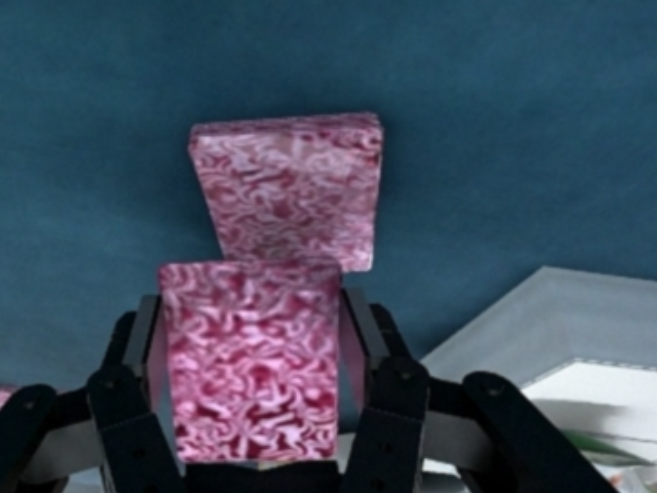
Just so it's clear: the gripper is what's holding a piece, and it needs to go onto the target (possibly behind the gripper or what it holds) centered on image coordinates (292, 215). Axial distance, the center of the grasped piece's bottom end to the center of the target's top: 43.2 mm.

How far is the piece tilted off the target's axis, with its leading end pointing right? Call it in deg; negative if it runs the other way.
-4
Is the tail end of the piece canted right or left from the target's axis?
Right
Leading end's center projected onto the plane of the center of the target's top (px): [257, 255]
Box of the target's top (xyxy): [185, 125, 386, 275]
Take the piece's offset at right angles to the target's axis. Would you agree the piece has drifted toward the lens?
No
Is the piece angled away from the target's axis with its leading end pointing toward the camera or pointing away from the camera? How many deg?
28° away
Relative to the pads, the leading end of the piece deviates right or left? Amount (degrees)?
Can't tell exactly from this view: probably between 23° left and 15° right. A closer look or another angle would help.
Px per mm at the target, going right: 2.8
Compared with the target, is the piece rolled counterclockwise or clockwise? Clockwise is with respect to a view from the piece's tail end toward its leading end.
Clockwise
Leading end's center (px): [254, 365]
